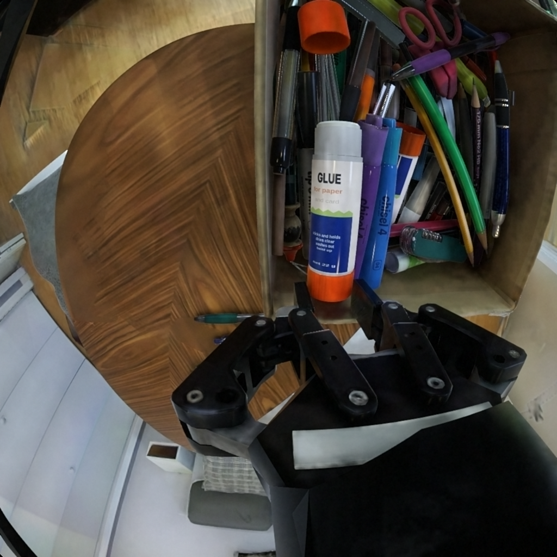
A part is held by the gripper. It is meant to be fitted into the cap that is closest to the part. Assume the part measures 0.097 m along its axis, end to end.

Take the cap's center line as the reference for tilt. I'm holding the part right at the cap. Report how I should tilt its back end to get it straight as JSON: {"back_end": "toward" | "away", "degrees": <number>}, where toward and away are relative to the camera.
{"back_end": "toward", "degrees": 7.5}
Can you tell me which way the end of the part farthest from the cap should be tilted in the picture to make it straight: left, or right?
Right
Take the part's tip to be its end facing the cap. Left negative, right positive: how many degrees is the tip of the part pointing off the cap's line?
6.1°
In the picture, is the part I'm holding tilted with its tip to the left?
No
